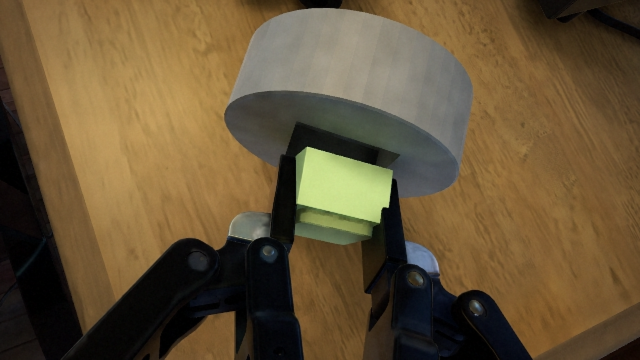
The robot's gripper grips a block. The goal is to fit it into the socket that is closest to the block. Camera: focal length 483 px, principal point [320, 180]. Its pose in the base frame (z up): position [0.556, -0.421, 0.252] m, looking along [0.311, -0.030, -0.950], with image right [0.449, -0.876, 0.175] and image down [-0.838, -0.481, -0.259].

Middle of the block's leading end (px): [333, 169]
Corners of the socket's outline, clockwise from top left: [296, 121], [401, 154], [371, 182], [284, 155]
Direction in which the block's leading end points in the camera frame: [0.15, -0.95, 0.28]

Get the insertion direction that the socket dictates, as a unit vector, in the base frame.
[0.98, 0.21, 0.00]

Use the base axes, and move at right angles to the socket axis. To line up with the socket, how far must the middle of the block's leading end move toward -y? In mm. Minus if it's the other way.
0.4
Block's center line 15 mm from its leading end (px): [327, 209]

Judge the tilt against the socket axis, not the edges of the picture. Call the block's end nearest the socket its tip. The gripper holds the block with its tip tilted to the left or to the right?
The tip is tilted to the left.

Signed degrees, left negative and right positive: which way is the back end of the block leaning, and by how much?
+6.3°

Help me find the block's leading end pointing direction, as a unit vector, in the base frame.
[0.95, 0.31, 0.00]

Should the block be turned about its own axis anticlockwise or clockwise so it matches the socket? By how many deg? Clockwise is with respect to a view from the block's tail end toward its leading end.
10.9° anticlockwise

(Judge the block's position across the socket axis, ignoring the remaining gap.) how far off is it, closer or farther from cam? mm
closer, 2.4 mm

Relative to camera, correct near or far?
Far
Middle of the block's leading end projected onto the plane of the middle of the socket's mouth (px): [338, 152]

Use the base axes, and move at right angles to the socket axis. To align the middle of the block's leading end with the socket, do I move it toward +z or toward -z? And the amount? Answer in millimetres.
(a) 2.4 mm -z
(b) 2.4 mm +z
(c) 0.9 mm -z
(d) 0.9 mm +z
a
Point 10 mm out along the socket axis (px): [331, 179]
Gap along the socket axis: 6.8 mm
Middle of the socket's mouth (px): [337, 155]
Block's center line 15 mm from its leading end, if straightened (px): [322, 208]

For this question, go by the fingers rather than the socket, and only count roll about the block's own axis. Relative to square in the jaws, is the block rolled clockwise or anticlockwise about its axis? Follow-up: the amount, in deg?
7.9° clockwise
